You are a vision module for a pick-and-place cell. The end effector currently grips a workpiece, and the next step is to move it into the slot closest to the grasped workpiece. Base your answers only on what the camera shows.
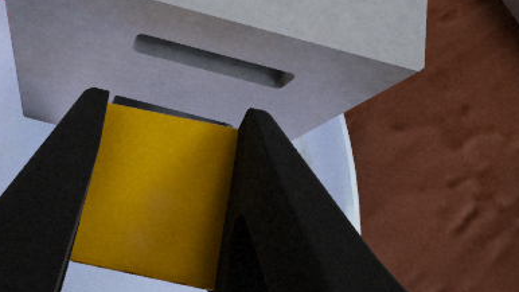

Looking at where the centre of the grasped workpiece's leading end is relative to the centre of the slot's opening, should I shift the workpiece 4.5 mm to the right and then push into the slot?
Not yet. Swing the workpiece's tail end 4.1 degrees nearer to the camera, pivoting on its leading end. Turn it 7.0 degrees clockwise, as seen from its tail end. Then make that move, and push it straight in.
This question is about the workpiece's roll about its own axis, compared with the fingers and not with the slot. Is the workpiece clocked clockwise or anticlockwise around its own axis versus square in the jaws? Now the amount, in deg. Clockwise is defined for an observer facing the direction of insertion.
6.6 degrees anticlockwise
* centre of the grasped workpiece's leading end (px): (171, 117)
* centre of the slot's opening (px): (212, 62)
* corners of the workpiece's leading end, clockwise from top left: (97, 98), (248, 129), (242, 135), (99, 106)
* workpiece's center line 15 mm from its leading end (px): (151, 218)
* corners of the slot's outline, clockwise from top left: (137, 32), (298, 75), (279, 89), (131, 50)
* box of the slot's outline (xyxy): [131, 32, 298, 89]
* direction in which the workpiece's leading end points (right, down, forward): [0.19, -0.93, 0.32]
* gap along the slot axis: 10.2 mm
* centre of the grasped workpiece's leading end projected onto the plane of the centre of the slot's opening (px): (184, 56)
